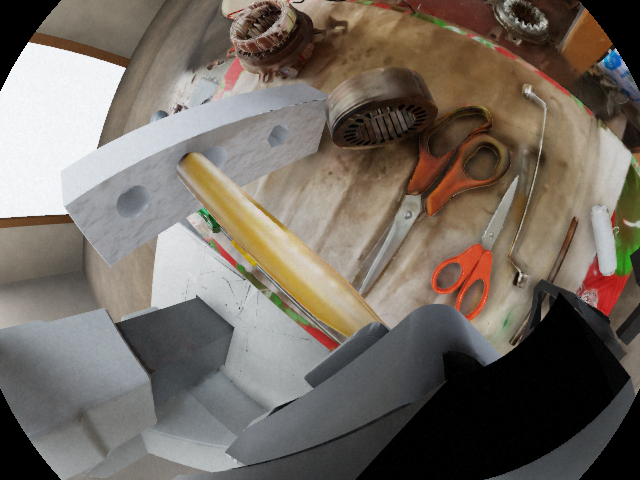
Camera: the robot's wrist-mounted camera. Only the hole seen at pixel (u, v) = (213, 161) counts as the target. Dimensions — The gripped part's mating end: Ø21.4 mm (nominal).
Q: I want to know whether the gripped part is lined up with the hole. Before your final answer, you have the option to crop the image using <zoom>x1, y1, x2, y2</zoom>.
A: <zoom>80, 40, 300, 260</zoom>
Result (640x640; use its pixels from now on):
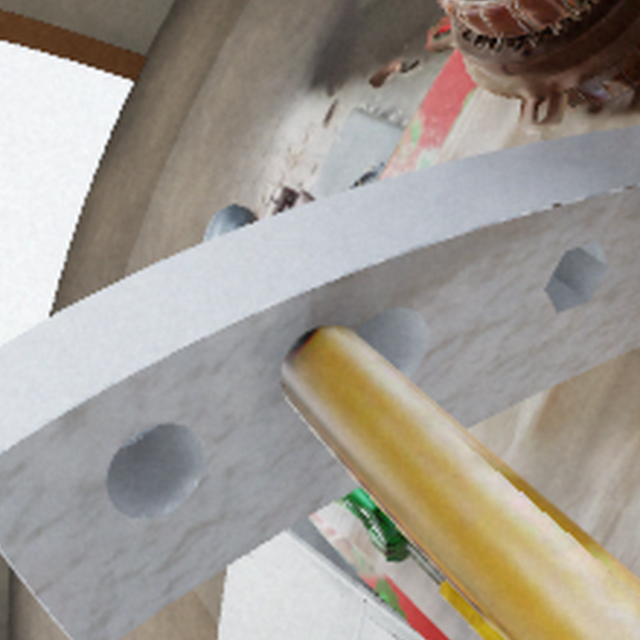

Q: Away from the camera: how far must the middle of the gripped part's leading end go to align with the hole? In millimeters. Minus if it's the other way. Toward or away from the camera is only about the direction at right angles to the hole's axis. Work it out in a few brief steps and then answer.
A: Leading end at [316, 360], hole at [387, 353]
Gap along the axis ≈ 10.5 mm
Pushed straight in, it lands at [297, 339]
Its miss has a component of 72.7 px toward the camera
Scale that way ≈ 2.95 px/mm
Offset = 72.7 / 2.95 = 24.6 mm
Answer: 24.6

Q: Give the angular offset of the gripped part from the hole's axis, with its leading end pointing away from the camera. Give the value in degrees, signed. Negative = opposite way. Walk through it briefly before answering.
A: If it were straight, the gripped part would be seen about 41° from end-on
It's seen about 42° from end-on
Its back end leans 42 - 41 = 1° away from the camera, so its leading end points toward the camera
Answer: -1

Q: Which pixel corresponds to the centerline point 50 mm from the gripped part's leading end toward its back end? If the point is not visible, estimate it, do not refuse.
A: [441, 492]

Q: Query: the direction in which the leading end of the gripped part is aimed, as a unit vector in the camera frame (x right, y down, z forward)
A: [-0.73, -0.64, 0.23]
